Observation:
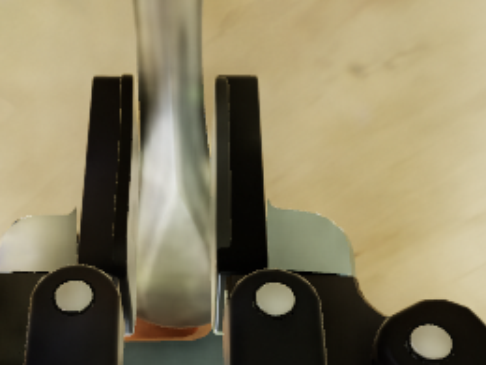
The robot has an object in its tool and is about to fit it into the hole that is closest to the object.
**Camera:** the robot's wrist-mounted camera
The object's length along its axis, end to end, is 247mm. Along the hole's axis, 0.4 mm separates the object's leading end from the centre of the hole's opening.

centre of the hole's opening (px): [137, 324]
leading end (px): [181, 322]
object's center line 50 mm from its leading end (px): [175, 204]
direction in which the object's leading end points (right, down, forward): [0.11, 0.53, 0.84]
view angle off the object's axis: 27°
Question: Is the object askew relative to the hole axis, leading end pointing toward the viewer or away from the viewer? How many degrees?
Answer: away, 14°
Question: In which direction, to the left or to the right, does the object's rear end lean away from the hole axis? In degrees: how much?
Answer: left, 1°
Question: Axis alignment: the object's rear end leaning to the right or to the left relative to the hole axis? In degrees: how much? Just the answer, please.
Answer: left, 1°
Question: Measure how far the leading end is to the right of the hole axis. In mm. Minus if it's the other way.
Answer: 10
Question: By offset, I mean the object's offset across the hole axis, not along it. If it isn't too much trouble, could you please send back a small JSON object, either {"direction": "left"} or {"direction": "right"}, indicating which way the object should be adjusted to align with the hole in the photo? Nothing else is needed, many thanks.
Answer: {"direction": "left"}
